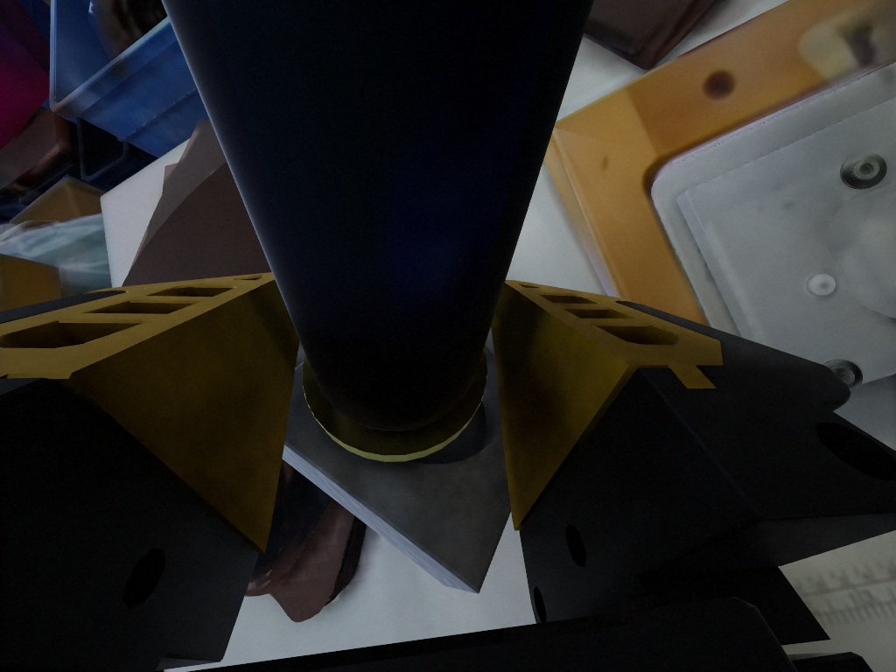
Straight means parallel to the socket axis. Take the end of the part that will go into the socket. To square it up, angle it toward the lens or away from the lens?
Toward the lens
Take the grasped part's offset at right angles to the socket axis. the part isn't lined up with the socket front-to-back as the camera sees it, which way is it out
forward, toward the camera
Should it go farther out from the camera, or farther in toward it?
Farther out from the camera, 4.3 mm.
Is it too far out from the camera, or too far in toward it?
Too far in toward the camera, 4.3 mm.
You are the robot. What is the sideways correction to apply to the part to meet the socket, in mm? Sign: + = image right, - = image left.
+13.5 mm
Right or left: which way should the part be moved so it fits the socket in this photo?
right
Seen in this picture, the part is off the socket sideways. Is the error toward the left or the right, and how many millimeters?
Toward the left, 13.5 mm
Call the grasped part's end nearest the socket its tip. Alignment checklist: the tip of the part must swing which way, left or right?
left
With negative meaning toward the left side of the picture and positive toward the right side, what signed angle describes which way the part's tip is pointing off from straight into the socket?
+4°
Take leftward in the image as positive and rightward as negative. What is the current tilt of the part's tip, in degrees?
-4°
